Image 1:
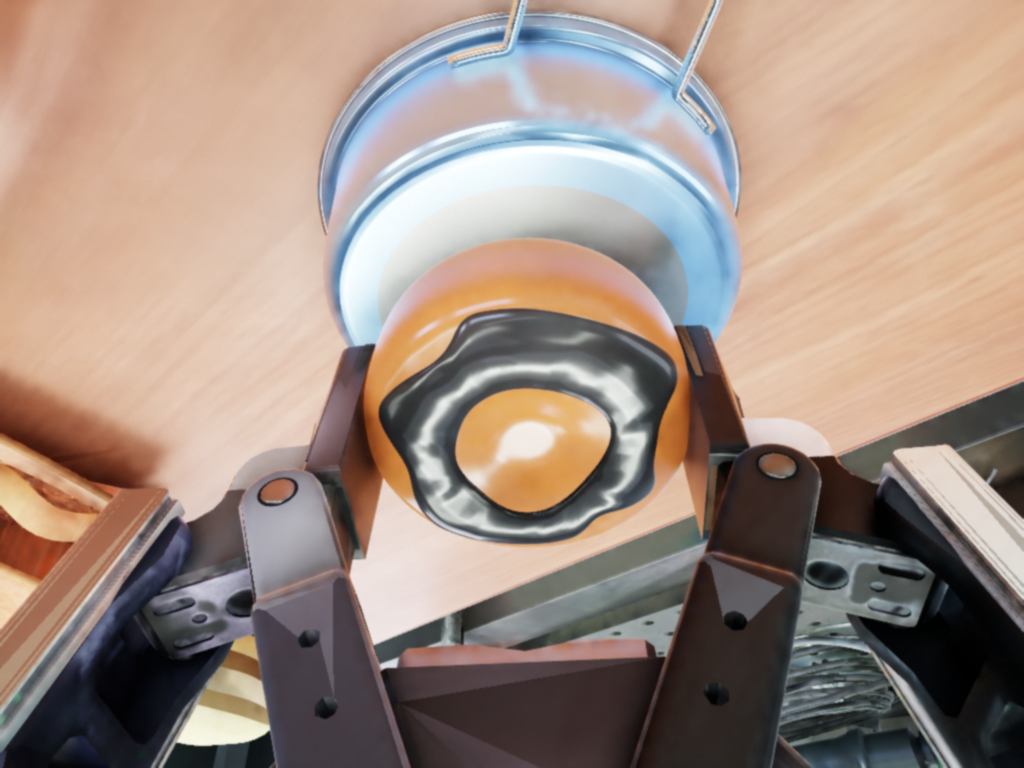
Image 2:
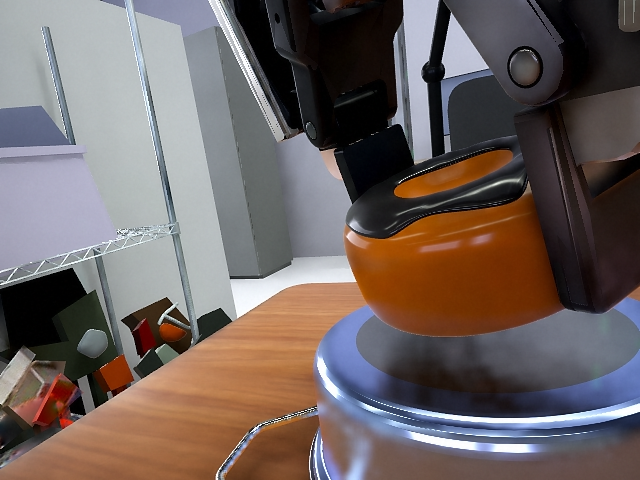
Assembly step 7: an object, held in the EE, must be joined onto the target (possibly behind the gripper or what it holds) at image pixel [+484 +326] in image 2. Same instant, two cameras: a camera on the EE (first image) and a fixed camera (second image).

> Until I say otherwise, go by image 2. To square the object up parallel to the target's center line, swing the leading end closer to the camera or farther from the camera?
Closer
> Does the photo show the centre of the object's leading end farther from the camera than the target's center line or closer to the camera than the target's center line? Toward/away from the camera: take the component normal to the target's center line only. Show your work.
Image 2: leading end at (484, 271), target at (484, 326)
Image 1: leading end at (527, 367), target at (532, 314)
Let g be the gap along the axis, d the offset away from image 2's camera, and s the offset to the right in image 2
s ≈ 1.1 mm
In image 2 it looks 13.4 mm out along the axis: 0.93 g + 0.37 d = 13.4
In image 1 it looks -1.5 mm across the axis (right is positive): 0.74 d - 0.67 s = -1.5
Solving: g = 14.8 mm, d = -1.0 mm
So: Closer
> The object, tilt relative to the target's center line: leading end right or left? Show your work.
Leading end at (484, 271)
20 mm back along its center line: (460, 196)
If it were straight, that would be at (476, 190)
The difference has a component of 16.3 px left
At about 4.46 px/mm, that's 16.3 / 4.46 = 3.7 mm
Its tail end leans asin(3.7 / 20) = 11° that way, so its leading end points right
So: Right
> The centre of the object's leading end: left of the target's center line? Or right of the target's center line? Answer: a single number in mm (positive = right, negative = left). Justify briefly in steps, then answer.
Leading end at (484, 271), target at (484, 326)
Gap along the axis ≈ 14.8 mm
Pushed straight on, it lands at (489, 328)
Its miss has a component of 4.8 px right
Scale that way ≈ 4.2 px/mm
Offset = 4.8 / 4.2 = 1.1 mm
So: 1.1
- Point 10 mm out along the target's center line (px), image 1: (533, 348)
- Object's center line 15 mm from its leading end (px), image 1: (527, 413)
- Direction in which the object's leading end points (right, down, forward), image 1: [0.01, -0.59, 0.81]
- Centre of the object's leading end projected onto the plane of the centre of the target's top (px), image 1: (525, 315)
